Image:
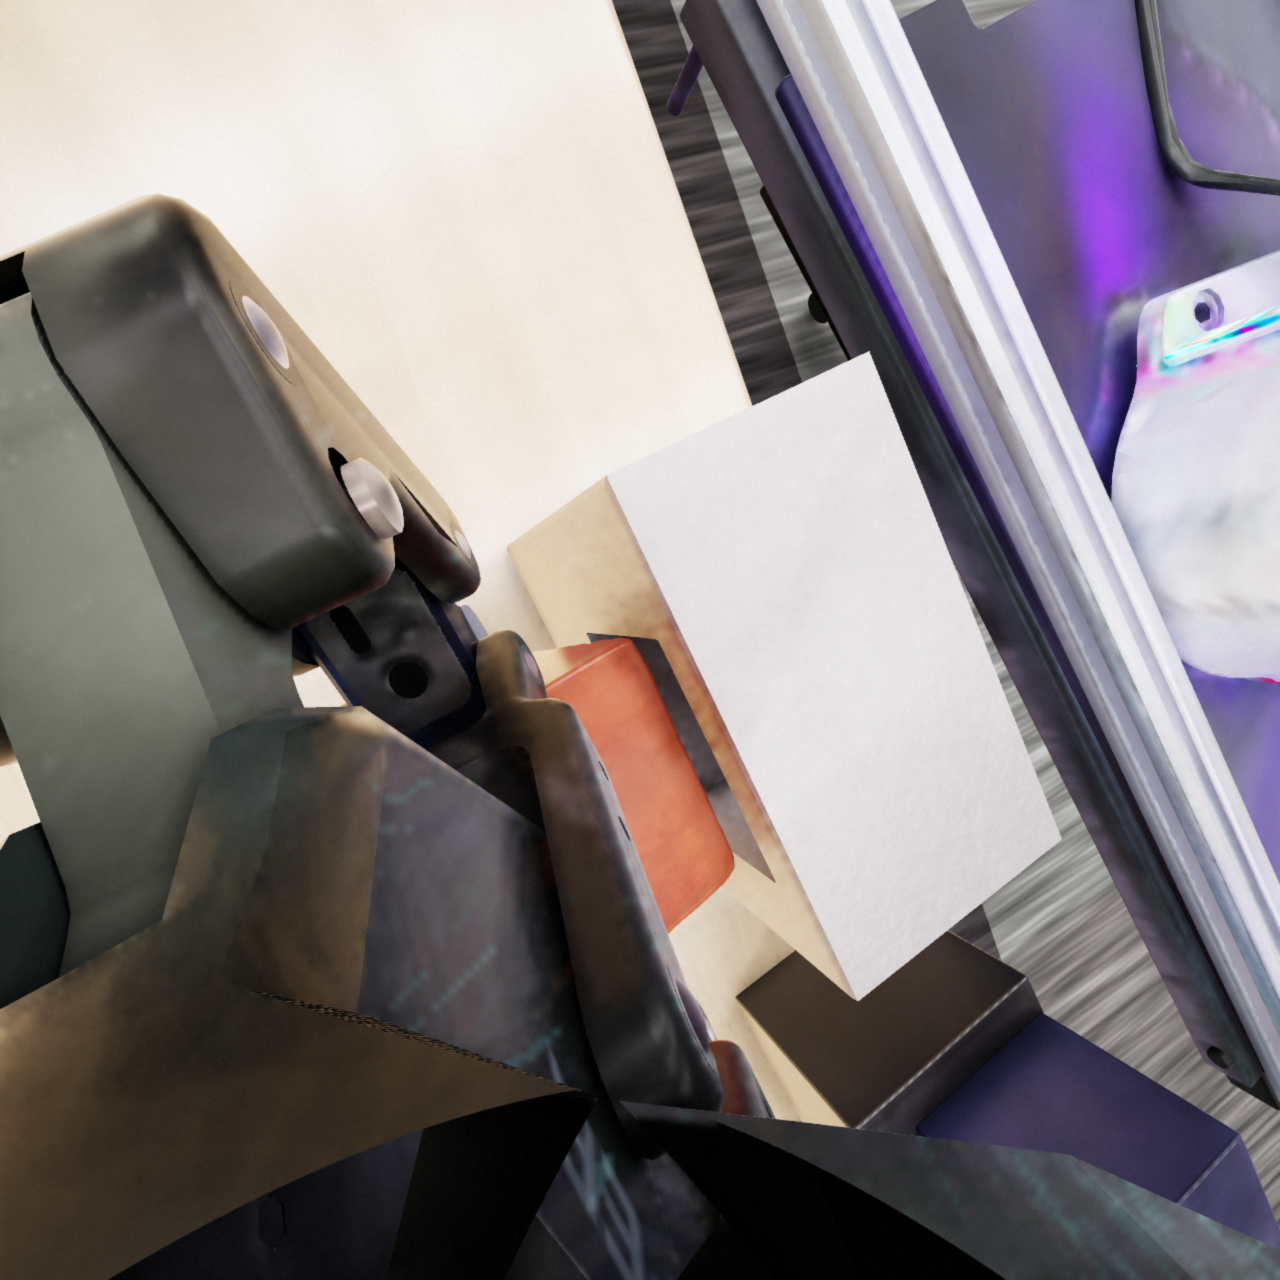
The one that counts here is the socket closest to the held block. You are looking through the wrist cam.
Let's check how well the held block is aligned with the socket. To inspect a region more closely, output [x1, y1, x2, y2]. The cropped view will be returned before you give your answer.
[410, 480, 980, 1050]
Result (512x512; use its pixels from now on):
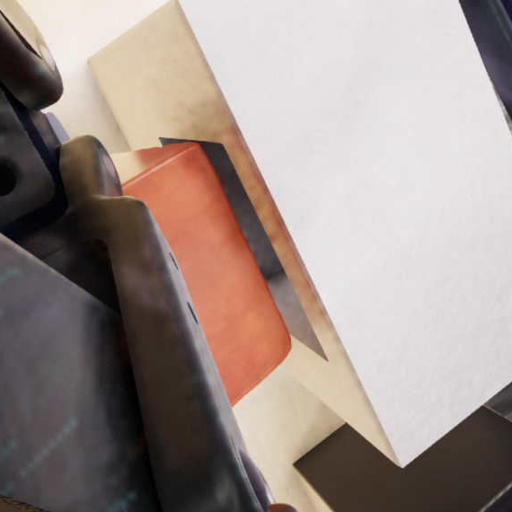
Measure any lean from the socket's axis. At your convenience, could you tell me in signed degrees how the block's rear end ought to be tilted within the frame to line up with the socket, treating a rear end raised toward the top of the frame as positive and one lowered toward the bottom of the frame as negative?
+3°
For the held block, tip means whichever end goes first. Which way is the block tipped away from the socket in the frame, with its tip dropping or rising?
rising
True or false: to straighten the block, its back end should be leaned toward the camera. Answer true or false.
false
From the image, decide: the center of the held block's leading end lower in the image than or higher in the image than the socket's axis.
Higher
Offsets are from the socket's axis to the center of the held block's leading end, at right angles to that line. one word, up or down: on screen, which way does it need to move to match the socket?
down
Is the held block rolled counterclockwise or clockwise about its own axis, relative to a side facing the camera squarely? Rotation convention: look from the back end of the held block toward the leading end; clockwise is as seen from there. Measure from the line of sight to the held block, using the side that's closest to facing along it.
Clockwise
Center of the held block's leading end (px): x=190, y=241
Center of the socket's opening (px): x=232, y=235
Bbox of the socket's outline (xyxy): [158, 137, 329, 363]
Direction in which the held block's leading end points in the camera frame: [0.74, -0.43, 0.51]
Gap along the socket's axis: 9.4 mm
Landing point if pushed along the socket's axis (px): x=224, y=221
